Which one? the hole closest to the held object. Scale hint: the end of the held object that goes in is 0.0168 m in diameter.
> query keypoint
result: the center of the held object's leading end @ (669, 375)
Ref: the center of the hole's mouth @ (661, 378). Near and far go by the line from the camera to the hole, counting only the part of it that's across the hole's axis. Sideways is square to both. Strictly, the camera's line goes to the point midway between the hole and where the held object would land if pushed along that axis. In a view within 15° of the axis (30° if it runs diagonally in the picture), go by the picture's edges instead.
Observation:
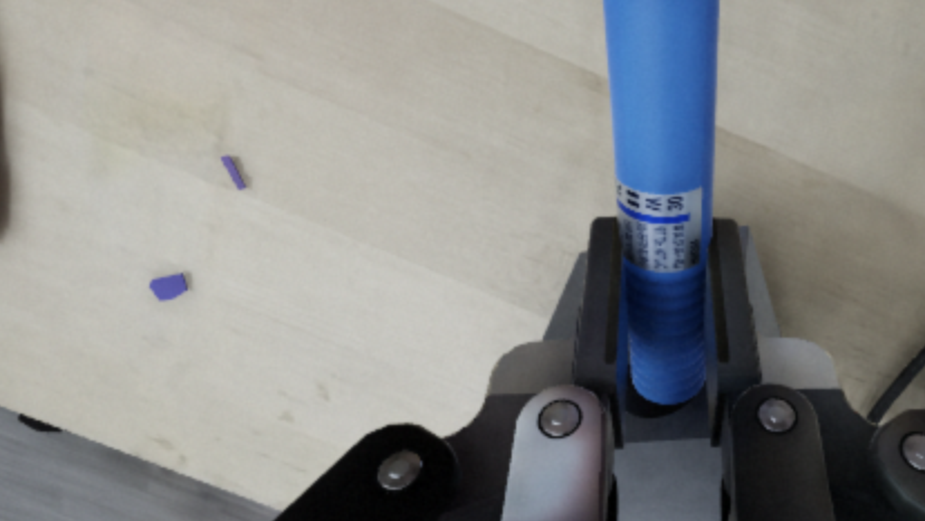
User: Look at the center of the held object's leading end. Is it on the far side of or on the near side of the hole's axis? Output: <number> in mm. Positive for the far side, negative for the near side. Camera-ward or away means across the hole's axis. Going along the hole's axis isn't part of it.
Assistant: -3.2
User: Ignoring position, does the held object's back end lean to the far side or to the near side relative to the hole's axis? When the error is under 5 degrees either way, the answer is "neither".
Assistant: near side
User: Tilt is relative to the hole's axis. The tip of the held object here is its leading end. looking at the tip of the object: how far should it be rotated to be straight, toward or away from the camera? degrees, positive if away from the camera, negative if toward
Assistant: -7°
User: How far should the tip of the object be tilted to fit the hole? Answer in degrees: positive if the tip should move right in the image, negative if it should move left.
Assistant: +16°
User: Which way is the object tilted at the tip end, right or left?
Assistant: Left
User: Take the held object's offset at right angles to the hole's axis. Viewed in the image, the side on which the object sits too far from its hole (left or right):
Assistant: Right
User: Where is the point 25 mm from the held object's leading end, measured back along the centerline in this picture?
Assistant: (667, 292)
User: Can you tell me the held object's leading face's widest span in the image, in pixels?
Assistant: 74 px
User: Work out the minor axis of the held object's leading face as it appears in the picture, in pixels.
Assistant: 57 px
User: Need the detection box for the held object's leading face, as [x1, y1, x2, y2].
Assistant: [632, 348, 705, 405]
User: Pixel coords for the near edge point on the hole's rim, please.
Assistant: (676, 411)
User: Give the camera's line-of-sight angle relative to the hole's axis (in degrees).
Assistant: 45 degrees
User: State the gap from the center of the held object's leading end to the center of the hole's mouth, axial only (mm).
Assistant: 3.1 mm
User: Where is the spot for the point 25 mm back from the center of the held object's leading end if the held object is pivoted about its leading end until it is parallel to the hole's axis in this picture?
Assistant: (630, 295)
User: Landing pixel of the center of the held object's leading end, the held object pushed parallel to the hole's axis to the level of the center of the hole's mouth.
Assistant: (673, 383)
